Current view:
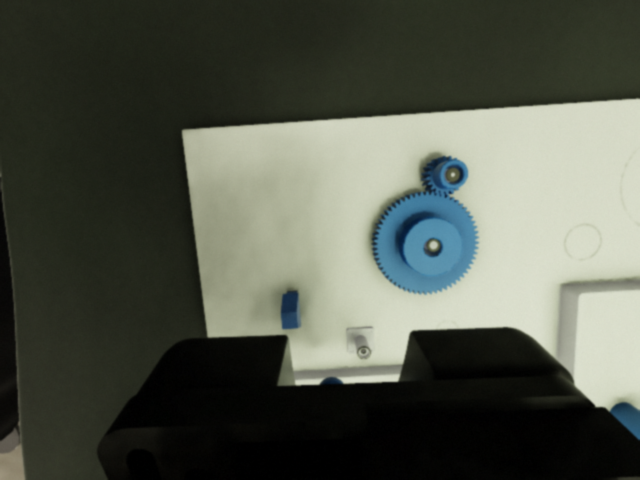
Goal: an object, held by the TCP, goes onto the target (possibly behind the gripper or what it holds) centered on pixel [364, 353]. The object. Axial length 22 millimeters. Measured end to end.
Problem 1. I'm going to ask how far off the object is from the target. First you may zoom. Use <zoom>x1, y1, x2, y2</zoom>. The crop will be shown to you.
<zoom>250, 310, 390, 450</zoom>
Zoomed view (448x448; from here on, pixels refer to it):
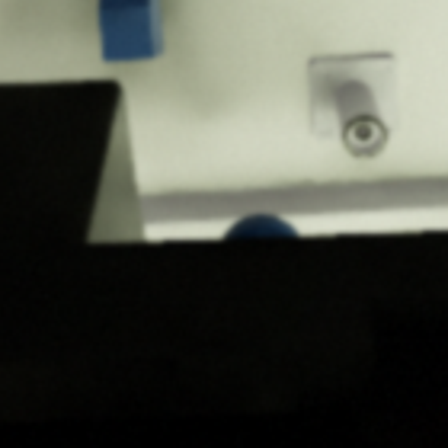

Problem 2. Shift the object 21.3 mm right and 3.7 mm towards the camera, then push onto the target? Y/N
No. Tilt the object's tail end 5° away from the camera, pivoting on its leading end. Then make that move, and slide it straight on.
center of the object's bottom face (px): [261, 256]
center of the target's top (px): [365, 138]
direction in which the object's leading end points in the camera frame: [-0.01, -0.05, 1.00]
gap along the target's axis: 23.9 mm
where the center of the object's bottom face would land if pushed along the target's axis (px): [256, 173]
